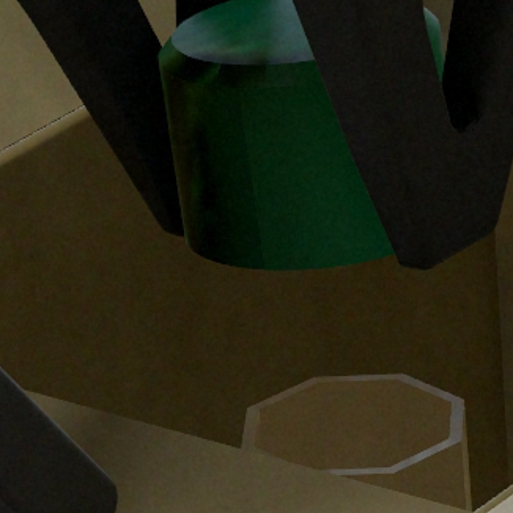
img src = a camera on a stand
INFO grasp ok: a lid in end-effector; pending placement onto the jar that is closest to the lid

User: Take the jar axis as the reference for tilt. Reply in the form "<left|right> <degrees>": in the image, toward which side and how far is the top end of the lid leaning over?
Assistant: left 3
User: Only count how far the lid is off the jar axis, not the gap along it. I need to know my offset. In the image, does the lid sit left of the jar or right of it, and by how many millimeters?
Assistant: Left of it, 1.6 mm
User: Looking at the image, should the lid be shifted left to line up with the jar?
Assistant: No
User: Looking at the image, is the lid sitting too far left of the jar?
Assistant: Yes
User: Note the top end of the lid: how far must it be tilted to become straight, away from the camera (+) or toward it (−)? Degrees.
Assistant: -5°
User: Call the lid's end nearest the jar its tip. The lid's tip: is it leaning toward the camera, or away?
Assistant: toward
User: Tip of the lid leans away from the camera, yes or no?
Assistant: No
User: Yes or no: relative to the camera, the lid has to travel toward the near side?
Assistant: No
